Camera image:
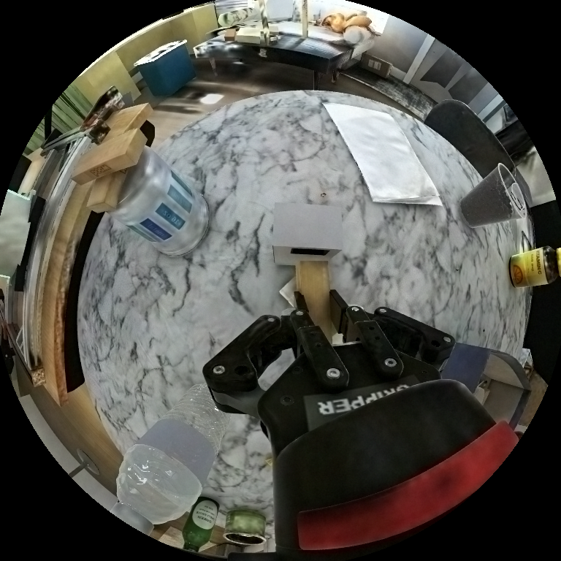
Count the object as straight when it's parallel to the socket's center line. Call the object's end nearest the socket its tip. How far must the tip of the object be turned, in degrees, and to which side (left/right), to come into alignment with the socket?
4.8 degrees, right
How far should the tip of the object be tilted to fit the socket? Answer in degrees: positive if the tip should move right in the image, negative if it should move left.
+4.8°
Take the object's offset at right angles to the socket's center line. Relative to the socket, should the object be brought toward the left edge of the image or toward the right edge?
It should be brought toward the left edge.
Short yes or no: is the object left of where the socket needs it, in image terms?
No
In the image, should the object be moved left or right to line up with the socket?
Left
